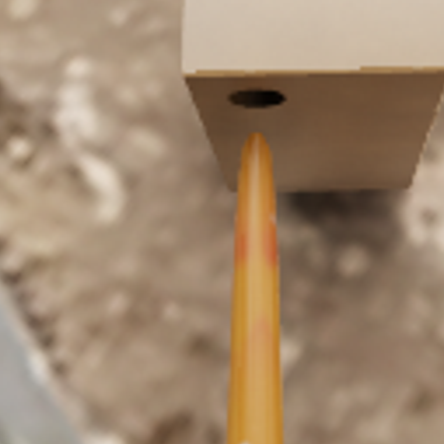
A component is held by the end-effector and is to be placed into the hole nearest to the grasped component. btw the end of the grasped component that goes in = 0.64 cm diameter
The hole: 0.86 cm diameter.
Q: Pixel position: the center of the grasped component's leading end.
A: (256, 134)

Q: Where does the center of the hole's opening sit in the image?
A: (256, 98)

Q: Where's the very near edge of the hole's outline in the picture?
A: (256, 89)

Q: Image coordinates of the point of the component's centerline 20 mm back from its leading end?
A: (255, 264)

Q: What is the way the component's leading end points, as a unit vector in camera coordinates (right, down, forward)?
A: [0.00, -0.93, 0.37]

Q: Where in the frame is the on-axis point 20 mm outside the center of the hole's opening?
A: (256, 232)

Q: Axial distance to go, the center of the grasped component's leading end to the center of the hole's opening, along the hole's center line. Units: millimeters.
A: 3.2 mm

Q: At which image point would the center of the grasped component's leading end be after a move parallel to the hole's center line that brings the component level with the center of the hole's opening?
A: (256, 114)

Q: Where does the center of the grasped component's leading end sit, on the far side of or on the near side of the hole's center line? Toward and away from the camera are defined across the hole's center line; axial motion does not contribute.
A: far side

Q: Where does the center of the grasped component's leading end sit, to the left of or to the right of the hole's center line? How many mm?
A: left, 0.1 mm

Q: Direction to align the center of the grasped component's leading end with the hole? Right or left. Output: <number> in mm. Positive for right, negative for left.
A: +0.1
